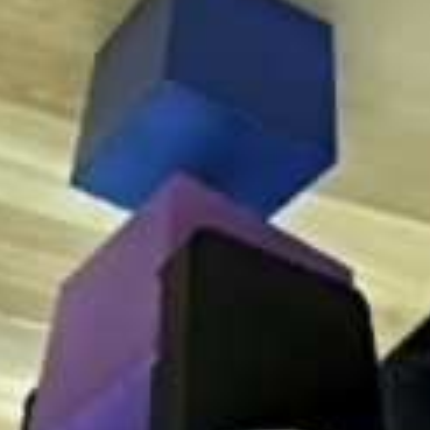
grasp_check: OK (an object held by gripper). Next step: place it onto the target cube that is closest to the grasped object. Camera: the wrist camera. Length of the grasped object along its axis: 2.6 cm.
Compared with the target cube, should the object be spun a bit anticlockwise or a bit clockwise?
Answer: anticlockwise
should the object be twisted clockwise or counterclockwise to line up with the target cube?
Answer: counterclockwise
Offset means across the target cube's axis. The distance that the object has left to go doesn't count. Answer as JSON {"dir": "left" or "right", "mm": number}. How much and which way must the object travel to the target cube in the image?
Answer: {"dir": "left", "mm": 1.6}
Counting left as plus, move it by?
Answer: 1.6 mm
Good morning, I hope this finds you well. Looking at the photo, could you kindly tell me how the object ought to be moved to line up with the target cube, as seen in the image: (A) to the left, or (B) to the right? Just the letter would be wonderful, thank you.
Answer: A
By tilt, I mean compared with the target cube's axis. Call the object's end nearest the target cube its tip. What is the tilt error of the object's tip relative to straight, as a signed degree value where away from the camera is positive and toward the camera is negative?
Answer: +8°
